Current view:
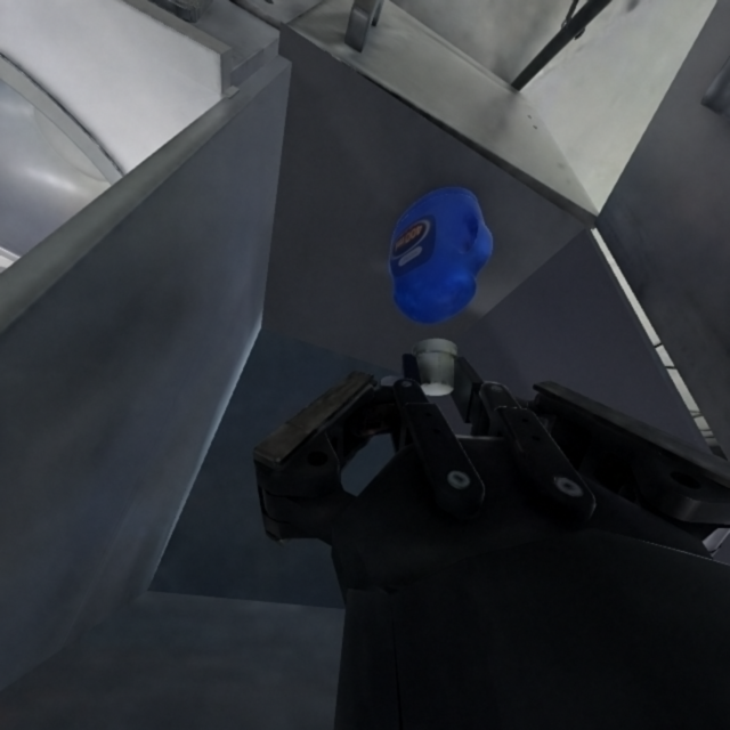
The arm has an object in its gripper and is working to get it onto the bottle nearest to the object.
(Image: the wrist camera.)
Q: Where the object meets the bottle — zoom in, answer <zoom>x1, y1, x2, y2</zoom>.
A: <zoom>360, 300, 500, 440</zoom>
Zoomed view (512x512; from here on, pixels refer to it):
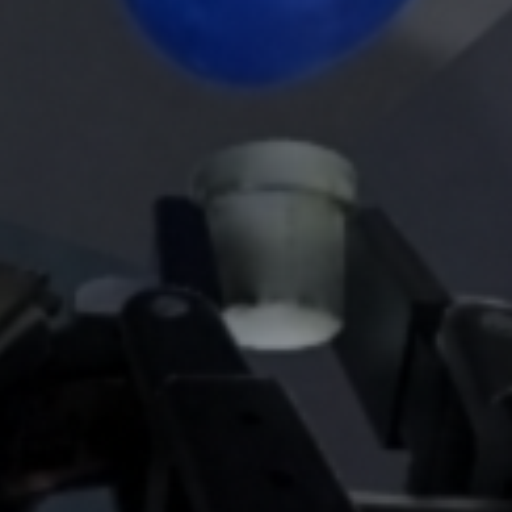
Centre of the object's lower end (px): [270, 180]
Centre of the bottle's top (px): [281, 50]
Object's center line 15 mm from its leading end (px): [272, 267]
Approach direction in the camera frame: [0.12, -0.83, 0.54]
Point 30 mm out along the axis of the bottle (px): [285, 190]
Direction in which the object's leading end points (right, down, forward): [0.08, -0.90, 0.43]
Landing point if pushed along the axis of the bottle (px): [268, 49]
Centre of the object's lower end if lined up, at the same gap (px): [285, 181]
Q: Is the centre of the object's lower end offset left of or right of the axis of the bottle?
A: Left
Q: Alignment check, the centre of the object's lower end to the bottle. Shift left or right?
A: Right
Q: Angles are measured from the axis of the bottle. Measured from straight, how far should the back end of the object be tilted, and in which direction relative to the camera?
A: 8°, toward the camera
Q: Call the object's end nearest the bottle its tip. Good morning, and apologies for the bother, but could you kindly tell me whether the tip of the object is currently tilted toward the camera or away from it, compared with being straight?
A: Toward
